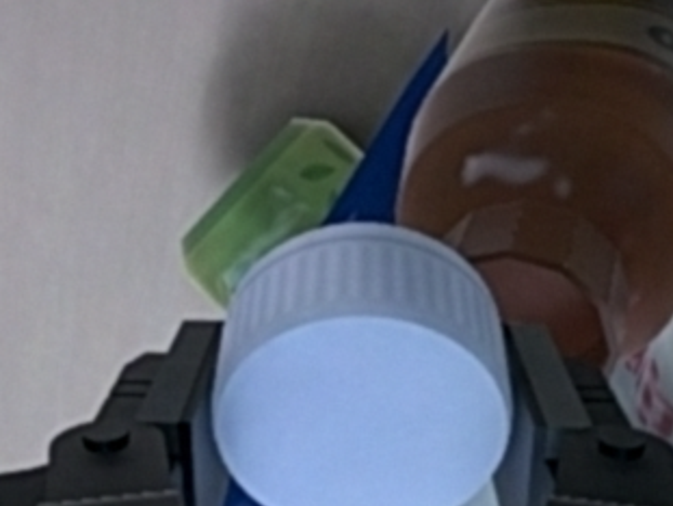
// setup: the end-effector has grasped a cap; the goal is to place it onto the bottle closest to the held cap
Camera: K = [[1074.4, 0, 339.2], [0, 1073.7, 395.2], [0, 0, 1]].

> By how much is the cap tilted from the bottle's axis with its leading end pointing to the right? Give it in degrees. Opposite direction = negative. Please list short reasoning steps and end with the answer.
Leading end at (361, 336)
20 mm back along its center line: (361, 430)
If it were straight, that would be at (319, 420)
The difference has a component of 42.7 px to the right
At about 7.85 px/mm, that's 42.7 / 7.85 = 5.4 mm
Its back end leans asin(5.4 / 20) = 16° that way, so its leading end points to the left
Answer: -16
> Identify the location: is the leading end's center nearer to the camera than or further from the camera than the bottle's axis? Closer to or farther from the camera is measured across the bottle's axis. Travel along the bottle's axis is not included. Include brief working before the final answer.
Leading end at (361, 336), bottle at (509, 345)
Gap along the axis ≈ 16.9 mm
Pushed straight on, it lands at (391, 278)
Its miss has a component of 19.4 px nearer to the camera
Scale that way ≈ 5.45 px/mm
Offset = 19.4 / 5.45 = 3.6 mm
Answer: nearer
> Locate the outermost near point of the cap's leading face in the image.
(400, 222)
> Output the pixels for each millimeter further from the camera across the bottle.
5.4
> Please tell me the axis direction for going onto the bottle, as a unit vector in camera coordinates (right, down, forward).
[0.29, -0.57, 0.77]
